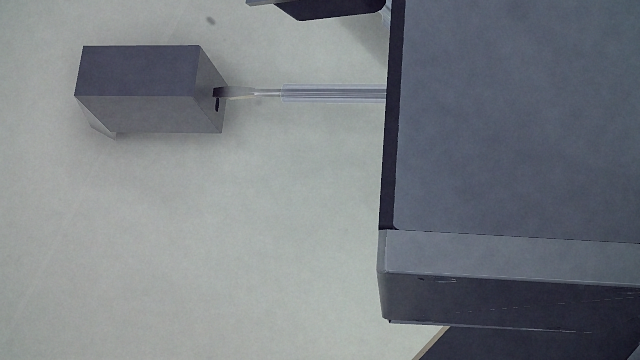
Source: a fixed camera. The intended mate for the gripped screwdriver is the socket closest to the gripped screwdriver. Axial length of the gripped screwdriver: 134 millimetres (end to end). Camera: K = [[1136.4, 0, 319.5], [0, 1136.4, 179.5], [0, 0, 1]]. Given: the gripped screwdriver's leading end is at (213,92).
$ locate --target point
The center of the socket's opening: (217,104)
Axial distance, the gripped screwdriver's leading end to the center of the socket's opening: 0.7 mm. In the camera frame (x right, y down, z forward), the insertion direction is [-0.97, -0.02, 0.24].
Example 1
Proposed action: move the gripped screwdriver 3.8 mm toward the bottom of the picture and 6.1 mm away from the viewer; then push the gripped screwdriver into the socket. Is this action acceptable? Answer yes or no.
Yes. It's already straight, so go ahead.

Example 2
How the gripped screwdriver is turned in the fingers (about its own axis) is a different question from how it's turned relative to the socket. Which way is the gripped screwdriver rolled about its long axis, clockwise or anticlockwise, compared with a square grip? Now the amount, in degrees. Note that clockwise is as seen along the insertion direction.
Unclear from this view: somewhere between 17.0 degrees clockwise and 19.0 degrees anticlockwise. I'd look again from closer, or from another side.

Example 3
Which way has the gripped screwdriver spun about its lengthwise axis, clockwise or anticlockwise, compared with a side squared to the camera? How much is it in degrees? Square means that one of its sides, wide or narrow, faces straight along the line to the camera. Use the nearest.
Can't tell exactly from this view: somewhere between 47.0 degrees clockwise and 11.0 degrees clockwise. I'd look again from closer, or from another side.
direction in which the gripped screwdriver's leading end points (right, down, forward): [-0.98, -0.02, 0.20]
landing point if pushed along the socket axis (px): (211,92)
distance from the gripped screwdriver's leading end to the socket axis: 7.1 mm
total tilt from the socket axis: 1.9 degrees
